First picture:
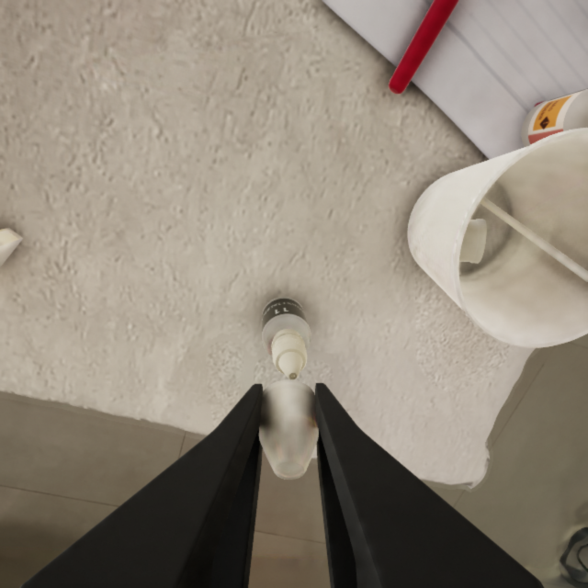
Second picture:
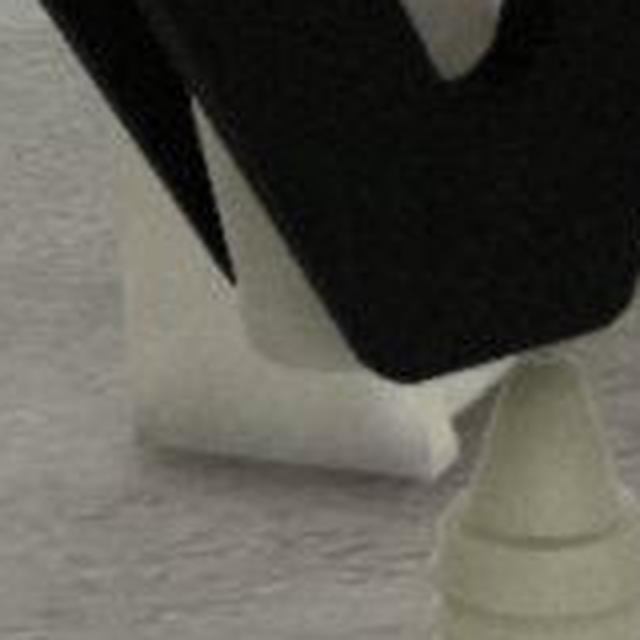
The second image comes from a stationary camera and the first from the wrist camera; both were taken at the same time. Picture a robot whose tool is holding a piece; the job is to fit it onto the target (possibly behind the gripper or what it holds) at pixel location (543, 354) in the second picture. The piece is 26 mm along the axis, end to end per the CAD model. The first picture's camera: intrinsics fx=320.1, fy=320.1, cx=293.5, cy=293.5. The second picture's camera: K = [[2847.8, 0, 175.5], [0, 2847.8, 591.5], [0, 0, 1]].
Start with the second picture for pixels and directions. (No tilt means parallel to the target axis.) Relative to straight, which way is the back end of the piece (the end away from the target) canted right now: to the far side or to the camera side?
Camera side
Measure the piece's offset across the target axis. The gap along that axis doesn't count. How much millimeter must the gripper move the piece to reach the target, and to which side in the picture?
7.3 mm to the right
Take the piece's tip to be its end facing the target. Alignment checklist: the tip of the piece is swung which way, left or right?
right
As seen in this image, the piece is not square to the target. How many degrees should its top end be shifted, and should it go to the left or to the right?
10 degrees, to the right
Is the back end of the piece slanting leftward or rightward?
It slants leftward.
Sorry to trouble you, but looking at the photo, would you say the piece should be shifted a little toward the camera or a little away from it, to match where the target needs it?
away
